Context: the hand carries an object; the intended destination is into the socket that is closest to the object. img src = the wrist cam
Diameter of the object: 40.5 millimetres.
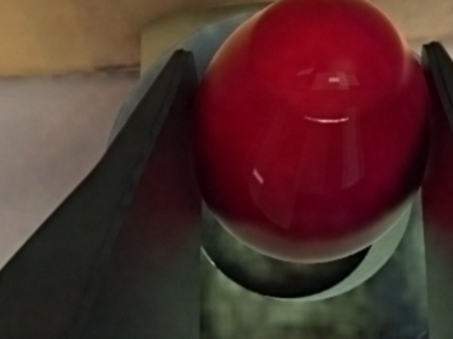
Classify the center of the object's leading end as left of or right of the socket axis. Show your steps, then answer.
Leading end at (306, 155), socket at (299, 183)
Gap along the axis ≈ 4.9 mm
Pushed straight in, it lands at (303, 161)
Its miss has a component of 3.3 px right
Scale that way ≈ 5.26 px/mm
Offset = 3.3 / 5.26 = 0.6 mm
Answer: Right
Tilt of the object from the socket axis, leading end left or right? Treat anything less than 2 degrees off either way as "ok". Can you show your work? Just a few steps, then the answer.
Leading end at (306, 155)
30 mm back along its center line: (322, 79)
If it were straight, that would be at (334, 100)
The difference has a component of 11.7 px left
At about 7.56 px/mm, that's 11.7 / 7.56 = 1.5 mm
Its tail end leans asin(1.5 / 30) = 3° that way, so its leading end points right
Answer: Right
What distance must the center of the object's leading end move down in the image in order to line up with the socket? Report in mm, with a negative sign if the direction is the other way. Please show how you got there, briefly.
Leading end at (306, 155), socket at (299, 183)
Gap along the axis ≈ 4.9 mm
Pushed straight in, it lands at (303, 161)
Its miss has a component of 22.0 px up in the image
Scale that way ≈ 5.16 px/mm
Offset = 22.0 / 5.16 = 4.3 mm
Answer: 4.3
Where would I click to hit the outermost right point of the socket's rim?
(413, 185)
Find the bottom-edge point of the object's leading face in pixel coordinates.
(306, 264)
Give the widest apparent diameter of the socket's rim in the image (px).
232 px
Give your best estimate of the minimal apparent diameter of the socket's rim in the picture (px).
225 px
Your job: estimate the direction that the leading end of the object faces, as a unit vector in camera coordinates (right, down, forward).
[-0.08, 0.40, 0.91]
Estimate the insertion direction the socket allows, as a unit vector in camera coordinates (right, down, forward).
[-0.13, 0.30, 0.94]
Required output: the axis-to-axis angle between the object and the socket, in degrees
7 degrees
